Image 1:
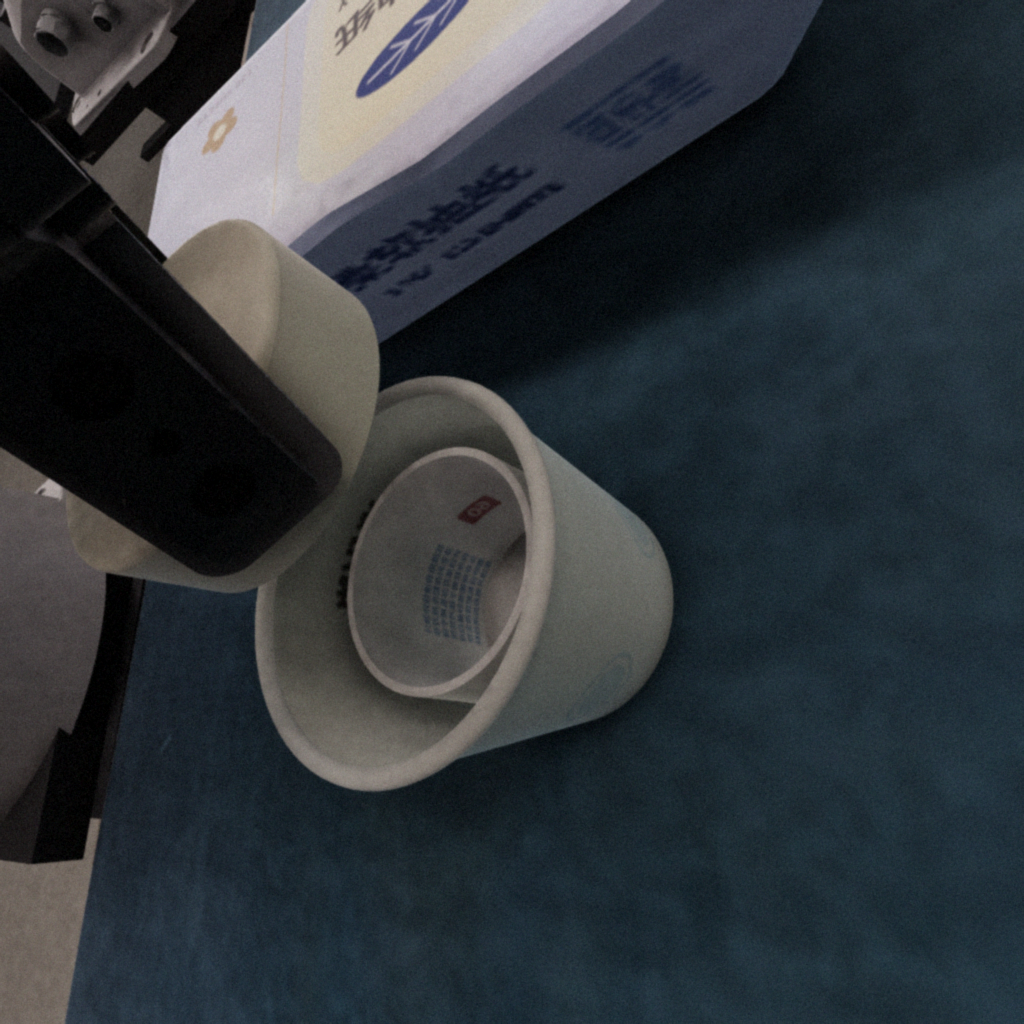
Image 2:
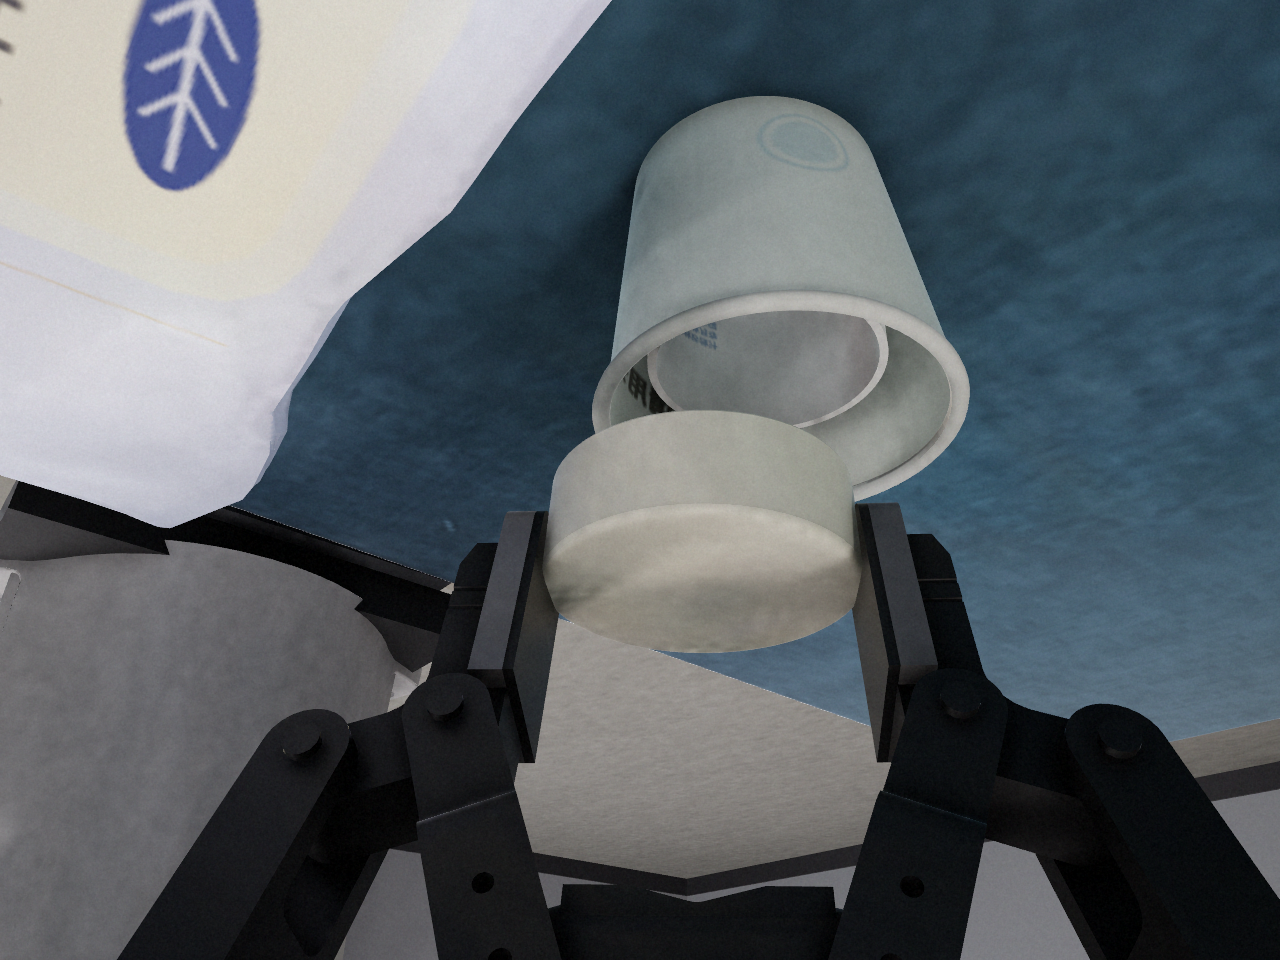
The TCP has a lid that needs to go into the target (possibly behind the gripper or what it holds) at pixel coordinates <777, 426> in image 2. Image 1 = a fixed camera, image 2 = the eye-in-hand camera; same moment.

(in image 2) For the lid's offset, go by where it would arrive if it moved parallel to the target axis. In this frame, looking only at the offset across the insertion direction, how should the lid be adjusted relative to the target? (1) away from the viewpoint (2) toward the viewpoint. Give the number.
1

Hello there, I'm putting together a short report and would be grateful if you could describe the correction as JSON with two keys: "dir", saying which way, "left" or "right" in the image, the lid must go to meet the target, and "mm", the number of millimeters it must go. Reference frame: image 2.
{"dir": "right", "mm": 15}

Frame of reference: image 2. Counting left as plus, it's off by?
15 mm

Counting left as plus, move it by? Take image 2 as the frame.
-15 mm
